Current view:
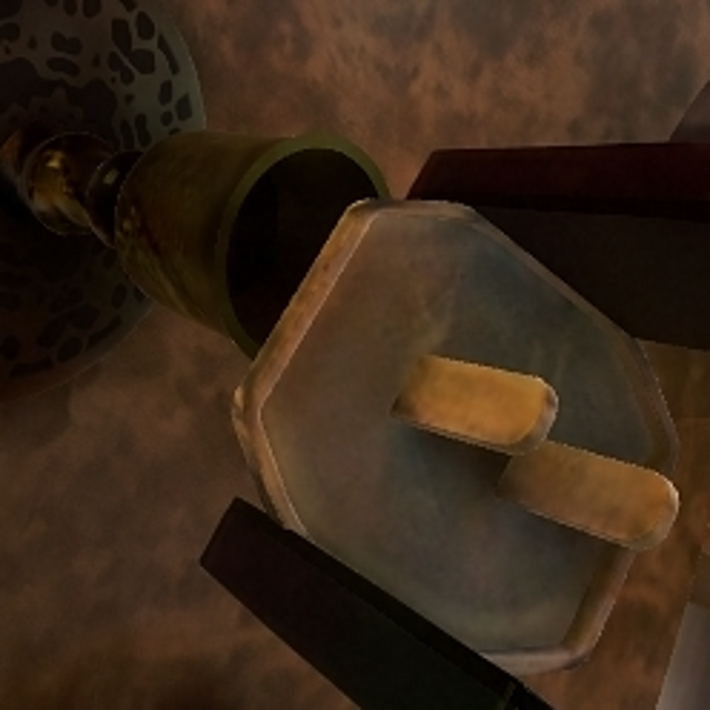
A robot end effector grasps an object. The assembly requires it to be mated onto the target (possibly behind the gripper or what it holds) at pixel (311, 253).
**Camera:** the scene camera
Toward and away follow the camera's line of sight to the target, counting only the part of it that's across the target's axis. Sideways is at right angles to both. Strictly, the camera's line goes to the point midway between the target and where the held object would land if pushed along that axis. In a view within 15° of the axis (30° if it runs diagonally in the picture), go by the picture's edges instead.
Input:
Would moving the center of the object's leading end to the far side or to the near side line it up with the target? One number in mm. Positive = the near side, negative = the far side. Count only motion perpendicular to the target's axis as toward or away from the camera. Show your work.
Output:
Leading end at (453, 425), target at (311, 253)
Gap along the axis ≈ 30.1 mm
Pushed straight on, it lands at (246, 335)
Its miss has a component of 36.7 px to the near side
Scale that way ≈ 6.27 px/mm
Offset = 36.7 / 6.27 = 5.9 mm
=> -5.9
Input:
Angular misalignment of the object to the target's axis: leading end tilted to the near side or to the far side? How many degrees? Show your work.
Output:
If it were straight, the object would be seen about 53° from end-on
It's seen about 35° from end-on
Its rear end leans 53 - 35 = 18° to the near side, so its leading end points to the far side
=> far side, 18 degrees
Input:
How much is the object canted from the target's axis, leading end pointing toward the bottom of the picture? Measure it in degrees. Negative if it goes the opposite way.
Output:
6
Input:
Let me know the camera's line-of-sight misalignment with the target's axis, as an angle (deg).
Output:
44 degrees
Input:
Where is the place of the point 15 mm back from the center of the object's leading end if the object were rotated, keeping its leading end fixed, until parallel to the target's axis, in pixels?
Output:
(606, 491)
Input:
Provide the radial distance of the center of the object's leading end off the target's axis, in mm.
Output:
13.1 mm
